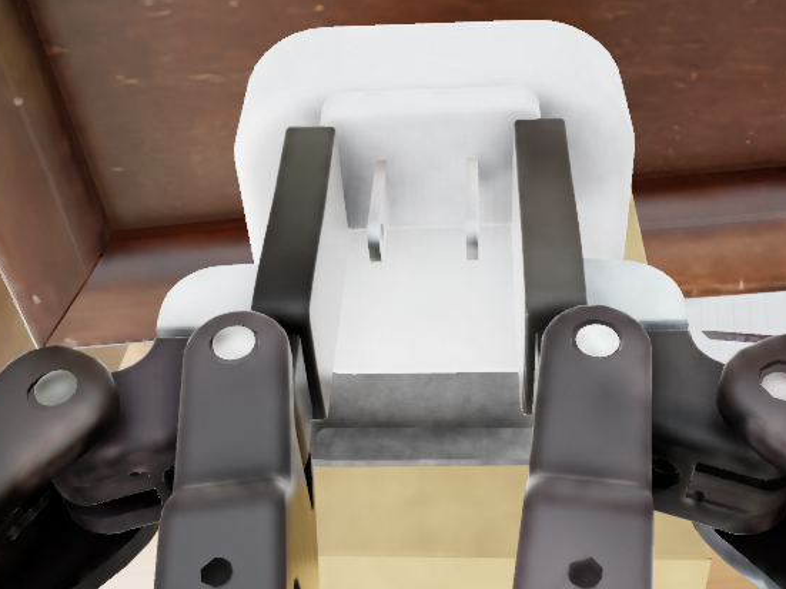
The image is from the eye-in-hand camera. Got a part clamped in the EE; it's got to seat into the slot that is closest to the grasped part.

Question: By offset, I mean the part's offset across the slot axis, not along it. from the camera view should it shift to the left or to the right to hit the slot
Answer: to the right
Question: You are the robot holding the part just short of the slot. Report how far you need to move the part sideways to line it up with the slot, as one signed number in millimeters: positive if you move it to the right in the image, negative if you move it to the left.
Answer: +2.5 mm
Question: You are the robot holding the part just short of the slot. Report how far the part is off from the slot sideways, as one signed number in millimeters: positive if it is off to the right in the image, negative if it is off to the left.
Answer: -2.5 mm
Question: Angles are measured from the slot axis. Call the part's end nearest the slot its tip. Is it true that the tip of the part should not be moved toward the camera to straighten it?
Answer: No
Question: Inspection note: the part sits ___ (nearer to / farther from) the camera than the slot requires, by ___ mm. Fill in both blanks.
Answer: Nearer to, 11.9 mm
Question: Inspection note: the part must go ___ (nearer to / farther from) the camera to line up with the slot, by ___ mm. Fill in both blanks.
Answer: Farther from, 11.9 mm
